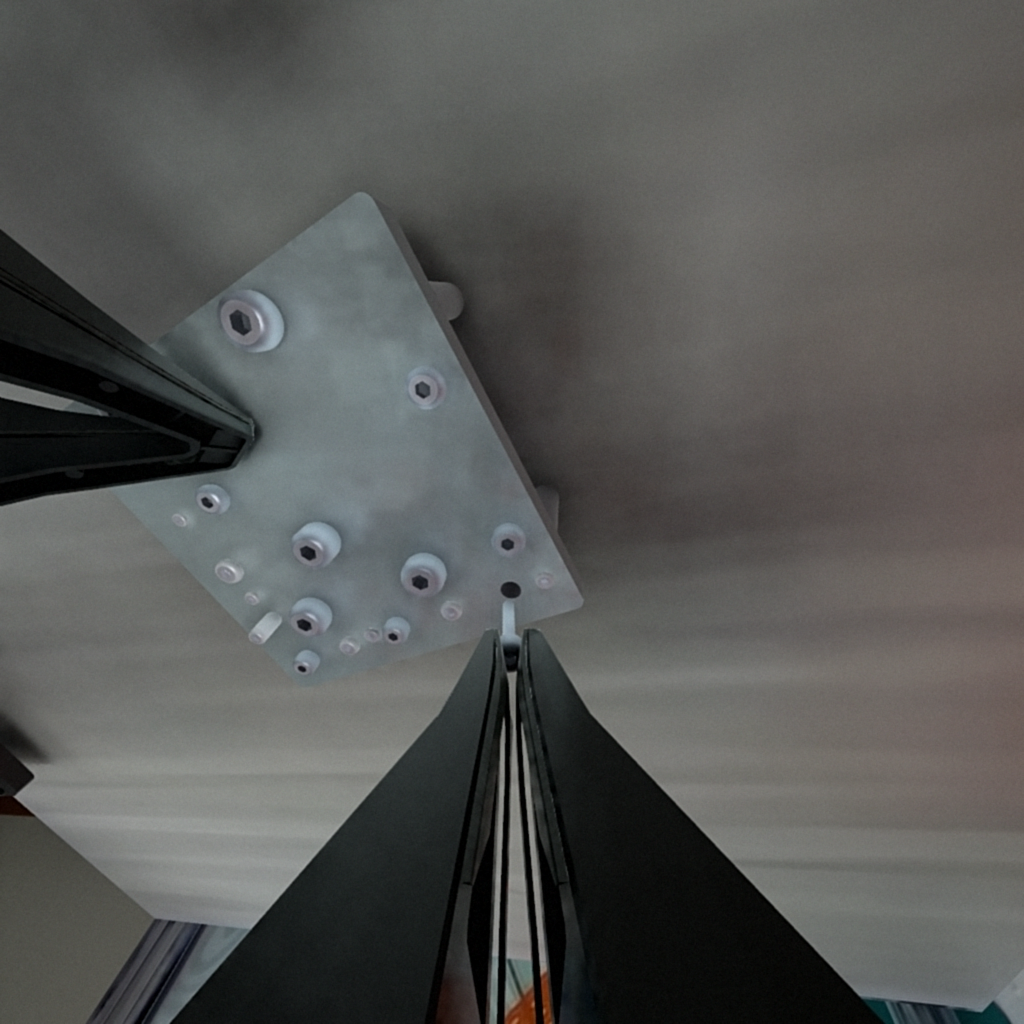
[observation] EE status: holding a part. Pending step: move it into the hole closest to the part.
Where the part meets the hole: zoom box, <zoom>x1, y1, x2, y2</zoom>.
<zoom>430, 560, 580, 710</zoom>
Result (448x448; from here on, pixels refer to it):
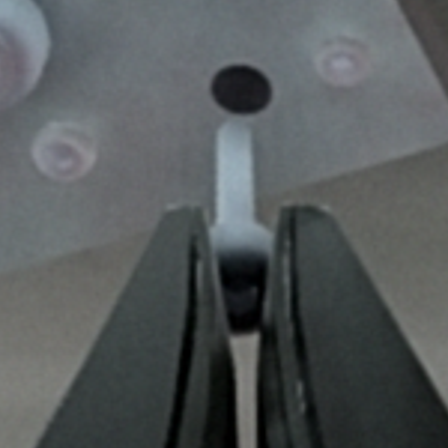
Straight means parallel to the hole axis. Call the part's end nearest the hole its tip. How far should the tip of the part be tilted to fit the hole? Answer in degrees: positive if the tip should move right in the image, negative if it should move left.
+5.6°
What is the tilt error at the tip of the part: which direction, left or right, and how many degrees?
Left, 5.6°
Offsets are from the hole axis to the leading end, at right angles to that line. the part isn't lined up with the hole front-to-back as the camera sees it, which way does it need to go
forward, toward the camera
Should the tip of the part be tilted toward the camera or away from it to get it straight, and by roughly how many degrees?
Toward the camera, 14.4°
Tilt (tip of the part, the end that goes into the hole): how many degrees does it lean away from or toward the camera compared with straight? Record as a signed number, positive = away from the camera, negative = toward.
14.4°
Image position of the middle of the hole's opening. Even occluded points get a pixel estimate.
[241, 90]
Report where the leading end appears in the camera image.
[233, 132]
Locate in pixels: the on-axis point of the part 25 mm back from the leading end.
[237, 279]
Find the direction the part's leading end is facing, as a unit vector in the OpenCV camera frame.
[-0.02, -0.25, 0.97]
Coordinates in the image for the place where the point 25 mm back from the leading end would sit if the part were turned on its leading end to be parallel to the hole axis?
[194, 336]
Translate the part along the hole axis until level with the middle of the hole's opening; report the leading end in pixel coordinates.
[237, 111]
